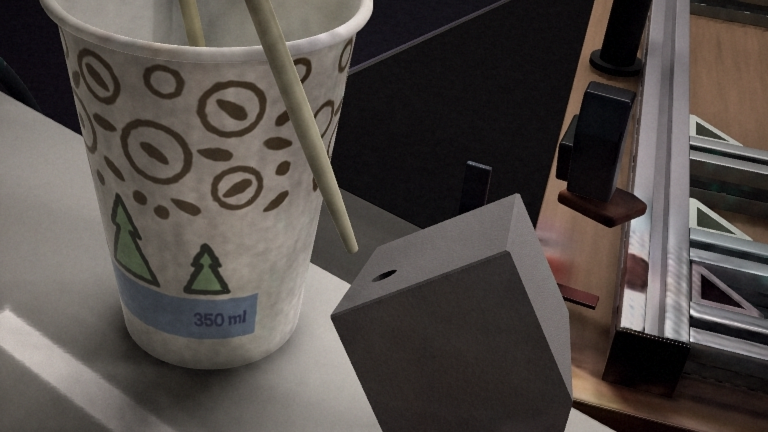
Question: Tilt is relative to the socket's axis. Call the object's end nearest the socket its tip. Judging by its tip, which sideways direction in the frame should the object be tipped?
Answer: Right
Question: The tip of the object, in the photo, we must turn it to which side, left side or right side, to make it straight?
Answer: right
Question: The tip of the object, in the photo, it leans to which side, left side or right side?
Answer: left
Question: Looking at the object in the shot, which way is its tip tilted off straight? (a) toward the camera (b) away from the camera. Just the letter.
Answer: b
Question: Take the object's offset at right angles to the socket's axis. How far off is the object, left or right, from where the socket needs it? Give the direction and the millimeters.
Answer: 4.3 mm left
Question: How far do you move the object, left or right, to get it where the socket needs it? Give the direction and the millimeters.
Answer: 4.3 mm right
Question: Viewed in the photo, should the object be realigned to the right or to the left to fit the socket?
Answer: Right
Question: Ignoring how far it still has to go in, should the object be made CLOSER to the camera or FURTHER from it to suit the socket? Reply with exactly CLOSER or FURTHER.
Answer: FURTHER
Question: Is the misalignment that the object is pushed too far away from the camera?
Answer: No
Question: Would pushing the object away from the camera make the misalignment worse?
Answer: No
